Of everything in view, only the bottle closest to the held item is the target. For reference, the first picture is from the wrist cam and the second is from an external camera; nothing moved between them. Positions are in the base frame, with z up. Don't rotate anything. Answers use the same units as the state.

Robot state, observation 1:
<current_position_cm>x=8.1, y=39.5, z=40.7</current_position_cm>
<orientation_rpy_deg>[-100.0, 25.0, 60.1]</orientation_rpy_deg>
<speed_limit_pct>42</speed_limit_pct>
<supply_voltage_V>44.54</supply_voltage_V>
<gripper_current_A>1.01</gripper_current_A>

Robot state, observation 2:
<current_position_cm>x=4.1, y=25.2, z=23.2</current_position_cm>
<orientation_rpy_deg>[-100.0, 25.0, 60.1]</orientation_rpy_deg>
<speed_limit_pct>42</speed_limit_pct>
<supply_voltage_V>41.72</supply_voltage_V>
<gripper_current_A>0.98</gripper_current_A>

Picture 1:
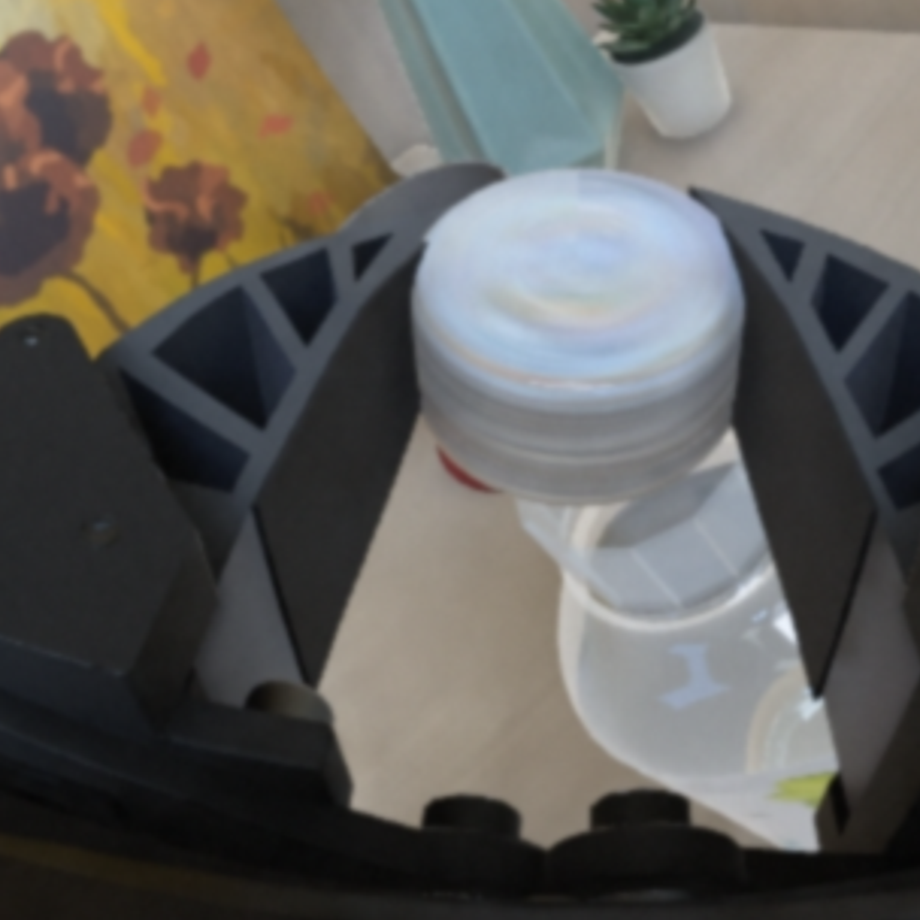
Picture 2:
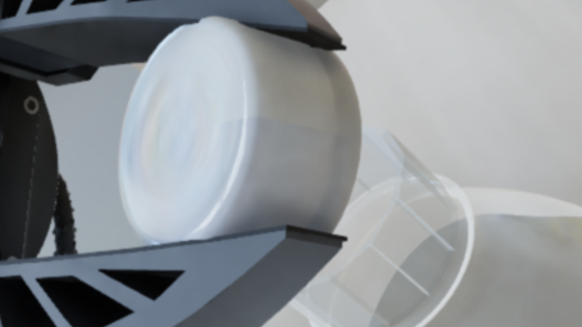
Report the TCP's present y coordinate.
25.2 cm

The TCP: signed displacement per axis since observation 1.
x=-4.0, y=-14.3, z=-17.5

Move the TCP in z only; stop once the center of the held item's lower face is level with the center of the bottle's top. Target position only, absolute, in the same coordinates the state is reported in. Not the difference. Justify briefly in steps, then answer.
Now at x=4.1, y=25.2, z=23.2
Move by x=0.0, y=0.0, z=-1.4
x: 4.1 + 0.0 = 4.1
y: 25.2 + 0.0 = 25.2
z: 23.2 - 1.4 = 21.8
Answer: x=4.1, y=25.2, z=21.8

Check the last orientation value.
[-100.0, 25.0, 60.1]

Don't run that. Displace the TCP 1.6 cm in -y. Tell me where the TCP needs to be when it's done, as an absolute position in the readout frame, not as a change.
x=4.1, y=23.6, z=23.2
